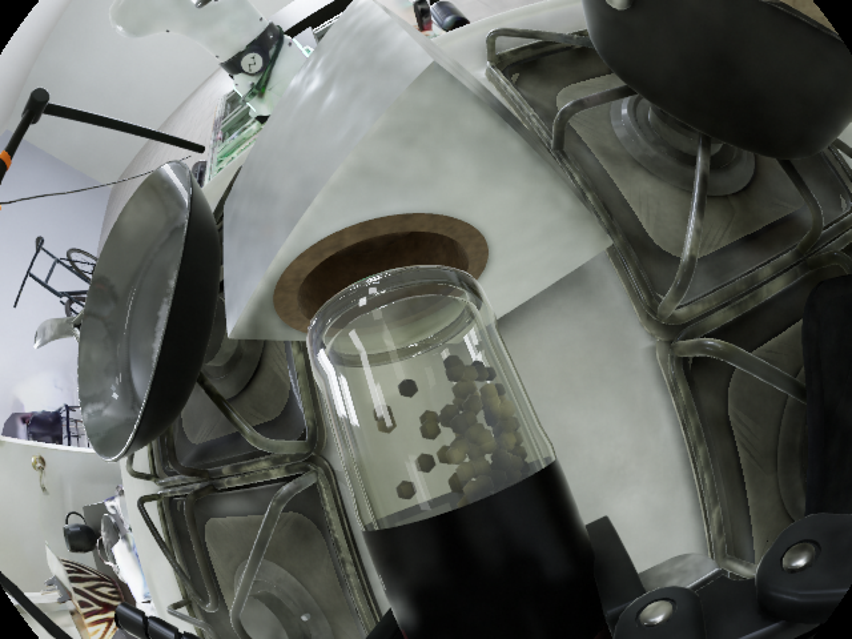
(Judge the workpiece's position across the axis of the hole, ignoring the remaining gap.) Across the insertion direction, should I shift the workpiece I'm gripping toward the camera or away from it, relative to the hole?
I should shift it away from the camera.
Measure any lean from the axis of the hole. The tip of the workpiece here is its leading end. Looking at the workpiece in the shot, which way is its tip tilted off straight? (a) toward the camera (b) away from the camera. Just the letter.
b
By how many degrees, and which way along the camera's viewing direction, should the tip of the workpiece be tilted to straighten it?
3° toward the camera
